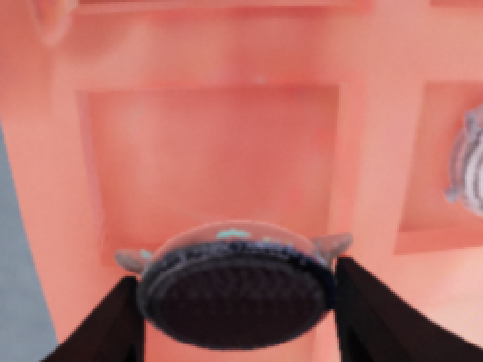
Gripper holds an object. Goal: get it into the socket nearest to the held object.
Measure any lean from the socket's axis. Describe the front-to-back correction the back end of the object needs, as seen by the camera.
Leaning toward the camera
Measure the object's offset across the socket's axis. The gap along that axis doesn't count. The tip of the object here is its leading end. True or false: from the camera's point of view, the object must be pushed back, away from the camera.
False
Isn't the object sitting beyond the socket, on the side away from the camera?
Yes
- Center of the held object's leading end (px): (236, 269)
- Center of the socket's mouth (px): (215, 184)
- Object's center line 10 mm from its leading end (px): (237, 306)
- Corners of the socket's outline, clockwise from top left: (72, 88), (351, 80), (335, 261), (101, 266)
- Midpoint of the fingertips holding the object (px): (236, 289)
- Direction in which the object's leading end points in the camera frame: [-0.01, -0.60, 0.80]
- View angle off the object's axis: 54°
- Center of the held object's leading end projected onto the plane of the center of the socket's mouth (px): (233, 205)
